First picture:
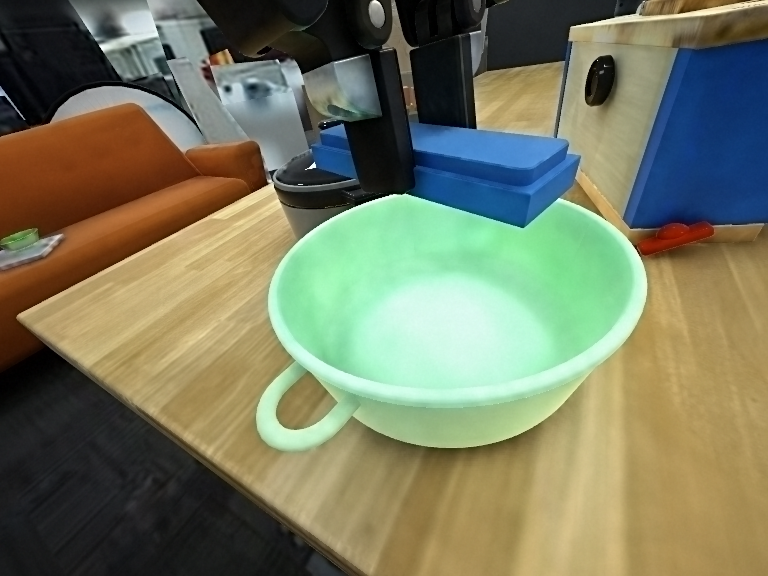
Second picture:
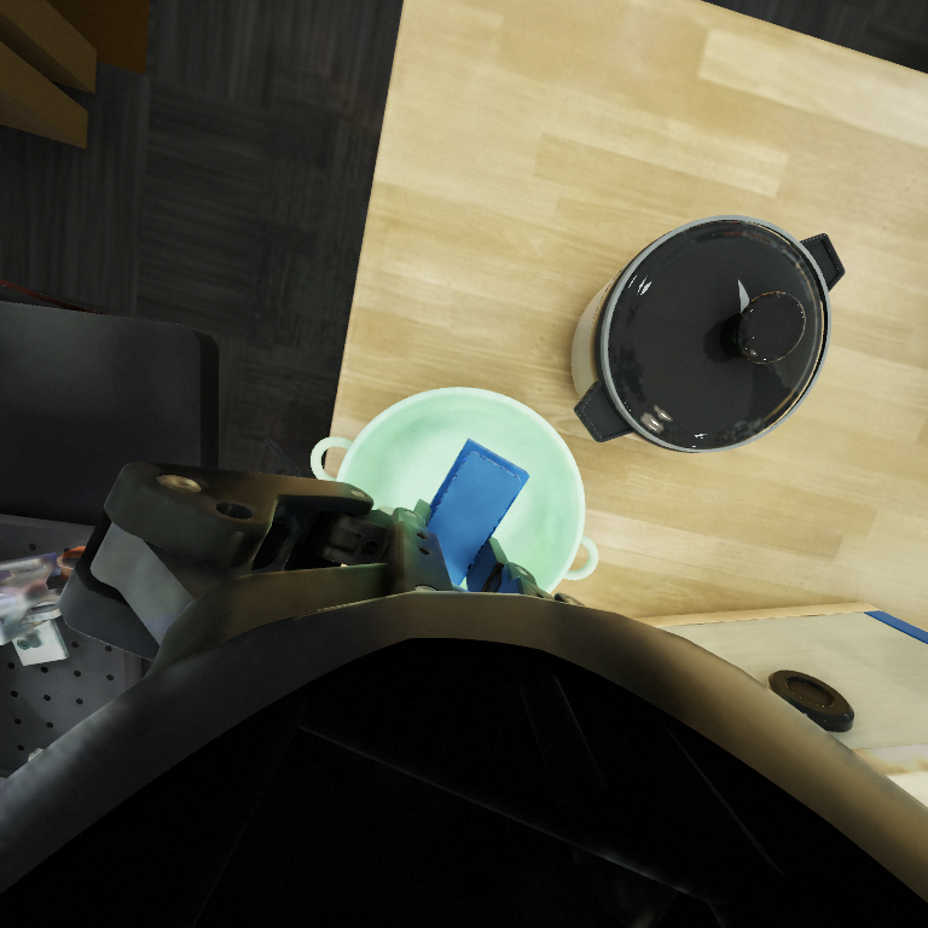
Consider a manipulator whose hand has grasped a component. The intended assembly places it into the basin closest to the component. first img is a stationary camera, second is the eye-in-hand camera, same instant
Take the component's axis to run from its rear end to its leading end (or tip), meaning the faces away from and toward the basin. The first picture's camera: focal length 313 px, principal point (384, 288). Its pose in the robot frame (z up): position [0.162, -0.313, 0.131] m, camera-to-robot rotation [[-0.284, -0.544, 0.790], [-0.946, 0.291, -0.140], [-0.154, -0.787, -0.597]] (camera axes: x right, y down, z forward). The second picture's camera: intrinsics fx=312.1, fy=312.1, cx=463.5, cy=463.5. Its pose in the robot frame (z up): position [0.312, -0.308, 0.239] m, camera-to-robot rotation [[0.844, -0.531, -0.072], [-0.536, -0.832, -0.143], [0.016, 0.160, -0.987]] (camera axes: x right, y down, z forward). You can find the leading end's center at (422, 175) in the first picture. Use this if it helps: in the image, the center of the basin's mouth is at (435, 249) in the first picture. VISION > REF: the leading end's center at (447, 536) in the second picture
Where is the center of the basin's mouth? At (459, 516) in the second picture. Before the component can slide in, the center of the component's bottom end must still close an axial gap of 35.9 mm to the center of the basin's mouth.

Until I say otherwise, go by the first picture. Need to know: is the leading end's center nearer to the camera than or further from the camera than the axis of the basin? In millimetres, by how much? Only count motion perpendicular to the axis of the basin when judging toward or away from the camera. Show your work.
The first picture: leading end at (422, 175), basin at (435, 249)
The second picture: leading end at (447, 536), basin at (459, 516)
Let g be the gap along the axis, d the offset away from the first picture's camera, and s the offset to the right in the first picture
s ≈ -3.2 mm
In the first picture it looks 28.1 mm out along the axis: 0.86 g + 0.52 d + 0.01 s = 28.1
In the second picture it looks -5.7 mm across the axis (right is positive): 0.98 d + 0.19 s = -5.7
Solving: g = 35.9 mm, d = -5.2 mm
Answer: Nearer, 5.2 mm
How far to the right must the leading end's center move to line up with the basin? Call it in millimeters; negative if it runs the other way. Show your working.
Leading end at (422, 175), basin at (435, 249)
Gap along the axis ≈ 35.9 mm
Pushed straight in, it lands at (428, 256)
Its miss has a component of 7.1 px to the left
Scale that way ≈ 2.24 px/mm
Offset = 7.1 / 2.24 = 3.2 mm
Answer: 3.2
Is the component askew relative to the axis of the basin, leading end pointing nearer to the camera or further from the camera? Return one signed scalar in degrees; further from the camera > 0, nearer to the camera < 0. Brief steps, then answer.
Leading end at (422, 175)
10 mm back along its center line: (421, 147)
If it were straight, that would be at (419, 147)
The difference has a component of 0.3 px nearer to the camera
At about 0.73 px/mm, that's 0.3 / 0.73 = 0.4 mm
Its rear end leans asin(0.4 / 10) = 2° that way, so its leading end points further from the camera
Answer: 2
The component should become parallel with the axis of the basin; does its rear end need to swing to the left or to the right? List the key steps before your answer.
Leading end at (422, 175)
10 mm back along its center line: (421, 147)
If it were straight, that would be at (419, 147)
The difference has a component of 1.4 px to the right
At about 2.83 px/mm, that's 1.4 / 2.83 = 0.5 mm
Its rear end leans asin(0.5 / 10) = 3° that way, so its leading end points to the left
Answer: Left
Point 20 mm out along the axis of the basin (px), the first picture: (432, 208)
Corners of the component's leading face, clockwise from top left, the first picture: (315, 168), (368, 147), (573, 186), (523, 229)
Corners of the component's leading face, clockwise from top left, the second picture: (468, 437), (526, 471), (430, 622), (376, 595)
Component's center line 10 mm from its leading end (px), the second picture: (446, 545)
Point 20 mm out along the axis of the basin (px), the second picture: (459, 528)
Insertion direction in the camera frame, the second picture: [-0.02, -0.16, 0.99]
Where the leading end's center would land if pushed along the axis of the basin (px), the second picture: (449, 513)
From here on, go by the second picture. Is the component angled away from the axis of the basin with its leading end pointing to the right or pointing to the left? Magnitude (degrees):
Right, 2 degrees
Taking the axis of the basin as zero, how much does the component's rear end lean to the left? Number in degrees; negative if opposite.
2
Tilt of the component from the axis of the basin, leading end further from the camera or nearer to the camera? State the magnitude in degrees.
Nearer, 3 degrees
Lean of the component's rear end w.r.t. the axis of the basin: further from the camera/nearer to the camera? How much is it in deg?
Further, 3 degrees
